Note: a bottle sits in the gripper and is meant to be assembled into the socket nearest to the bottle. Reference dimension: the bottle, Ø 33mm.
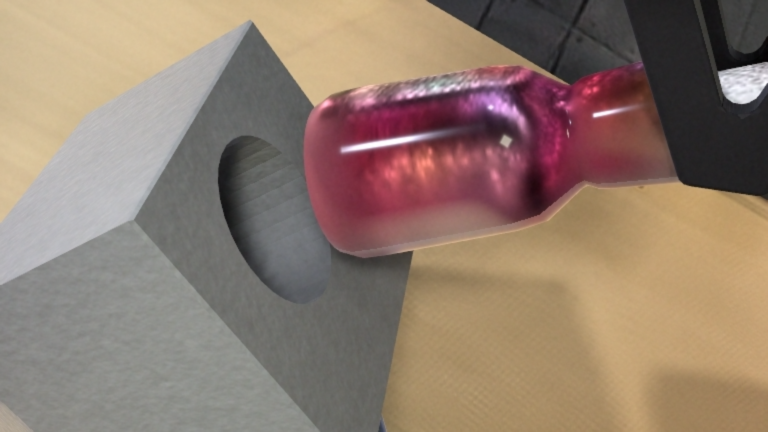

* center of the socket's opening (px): [278, 218]
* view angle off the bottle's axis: 68 degrees
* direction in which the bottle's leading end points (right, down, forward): [-0.93, 0.15, 0.34]
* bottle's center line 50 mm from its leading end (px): [585, 134]
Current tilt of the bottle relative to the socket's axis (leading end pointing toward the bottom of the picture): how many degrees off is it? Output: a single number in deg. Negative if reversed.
-14
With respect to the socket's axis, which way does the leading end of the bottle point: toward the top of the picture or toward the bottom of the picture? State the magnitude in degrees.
up, 14 degrees
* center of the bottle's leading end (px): [334, 178]
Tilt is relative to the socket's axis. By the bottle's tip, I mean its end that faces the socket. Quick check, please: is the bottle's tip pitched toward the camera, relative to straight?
Yes
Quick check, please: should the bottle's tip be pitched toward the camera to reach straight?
No
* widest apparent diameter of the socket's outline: 181 px
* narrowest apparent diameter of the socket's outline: 91 px
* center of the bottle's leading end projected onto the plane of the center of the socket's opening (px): [294, 197]
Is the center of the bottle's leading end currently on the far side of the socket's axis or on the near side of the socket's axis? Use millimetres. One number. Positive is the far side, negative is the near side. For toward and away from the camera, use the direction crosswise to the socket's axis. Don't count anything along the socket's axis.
+10
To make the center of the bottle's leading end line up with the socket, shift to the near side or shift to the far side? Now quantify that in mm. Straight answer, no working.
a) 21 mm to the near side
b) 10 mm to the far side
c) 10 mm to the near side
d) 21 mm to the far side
c
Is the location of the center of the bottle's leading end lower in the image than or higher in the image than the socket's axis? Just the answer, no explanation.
higher
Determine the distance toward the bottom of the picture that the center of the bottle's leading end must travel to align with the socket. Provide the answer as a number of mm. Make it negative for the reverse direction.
+2
